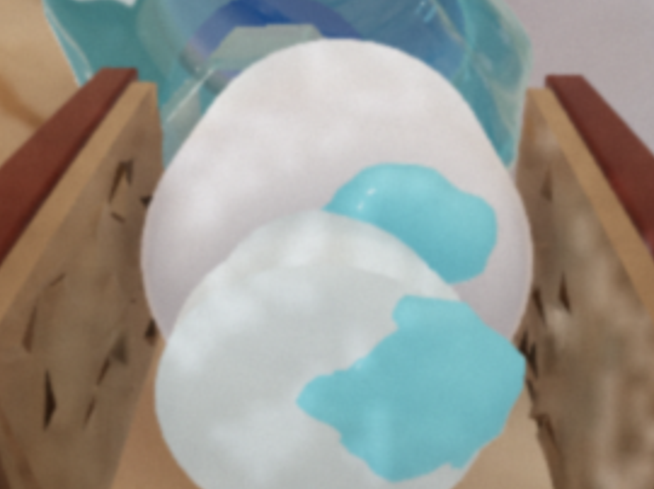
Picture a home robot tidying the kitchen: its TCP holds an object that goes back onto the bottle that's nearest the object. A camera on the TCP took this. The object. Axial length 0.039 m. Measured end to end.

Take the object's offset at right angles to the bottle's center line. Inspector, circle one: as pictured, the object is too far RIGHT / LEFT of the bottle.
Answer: Right
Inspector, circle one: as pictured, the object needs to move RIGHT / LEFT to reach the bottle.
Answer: Left
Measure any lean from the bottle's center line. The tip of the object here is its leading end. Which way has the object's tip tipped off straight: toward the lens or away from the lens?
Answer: Away from the lens, by 2°.
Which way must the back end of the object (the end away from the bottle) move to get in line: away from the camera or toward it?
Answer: Away from the camera
